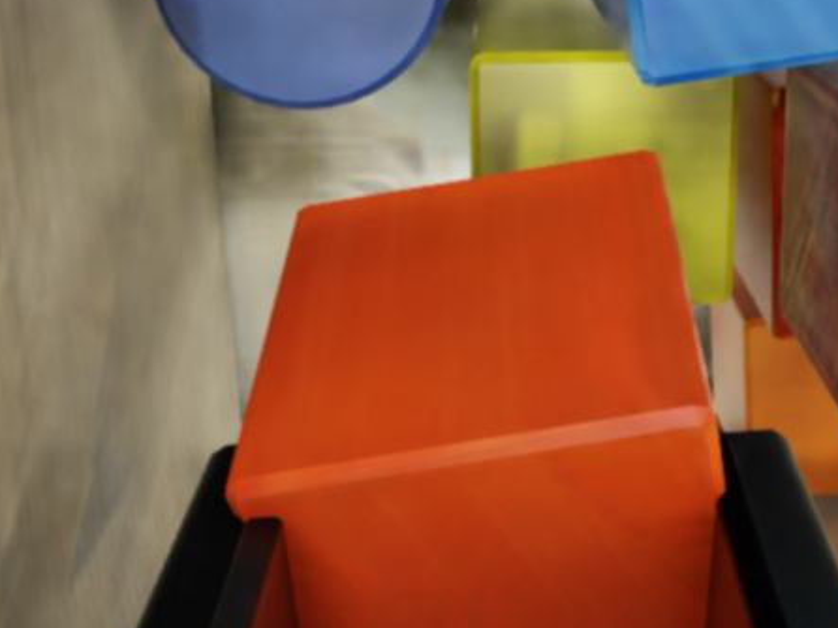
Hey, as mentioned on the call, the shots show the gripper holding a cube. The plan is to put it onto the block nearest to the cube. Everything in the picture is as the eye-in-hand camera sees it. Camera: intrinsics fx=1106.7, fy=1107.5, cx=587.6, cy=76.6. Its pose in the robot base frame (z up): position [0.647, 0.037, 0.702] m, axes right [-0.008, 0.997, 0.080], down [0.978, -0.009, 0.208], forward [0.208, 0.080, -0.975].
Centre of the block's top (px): (605, 185)
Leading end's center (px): (509, 308)
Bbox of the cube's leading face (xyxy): [293, 141, 694, 450]
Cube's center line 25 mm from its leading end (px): (511, 573)
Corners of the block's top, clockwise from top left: (467, 53), (744, 51), (734, 308), (471, 315)
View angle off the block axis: 18 degrees
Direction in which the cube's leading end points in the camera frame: [-0.07, -0.50, 0.86]
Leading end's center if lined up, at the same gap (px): (631, 267)
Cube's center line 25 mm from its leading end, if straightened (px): (513, 474)
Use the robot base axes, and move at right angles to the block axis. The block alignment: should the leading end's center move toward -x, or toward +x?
-x
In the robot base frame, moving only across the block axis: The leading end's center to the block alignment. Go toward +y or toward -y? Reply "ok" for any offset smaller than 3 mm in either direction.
+y
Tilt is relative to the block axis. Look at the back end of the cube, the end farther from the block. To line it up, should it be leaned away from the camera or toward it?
Toward it
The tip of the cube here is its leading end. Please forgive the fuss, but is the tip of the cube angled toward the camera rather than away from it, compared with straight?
Yes
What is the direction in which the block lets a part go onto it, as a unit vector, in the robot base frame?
[0.00, 0.00, -1.00]
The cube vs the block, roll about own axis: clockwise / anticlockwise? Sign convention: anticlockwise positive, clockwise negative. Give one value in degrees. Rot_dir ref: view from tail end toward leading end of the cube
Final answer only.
11
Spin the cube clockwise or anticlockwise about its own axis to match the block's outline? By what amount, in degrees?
Clockwise, 11 degrees
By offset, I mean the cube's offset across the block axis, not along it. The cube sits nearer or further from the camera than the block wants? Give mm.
Further, 2 mm.
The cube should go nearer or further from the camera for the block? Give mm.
Nearer, 2 mm.
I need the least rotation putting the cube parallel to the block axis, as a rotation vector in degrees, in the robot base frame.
[0, -18, 0]
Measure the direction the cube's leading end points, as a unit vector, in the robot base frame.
[-0.31, 0.01, -0.95]
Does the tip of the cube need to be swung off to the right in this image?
No.
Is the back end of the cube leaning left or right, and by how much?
Left, 3°
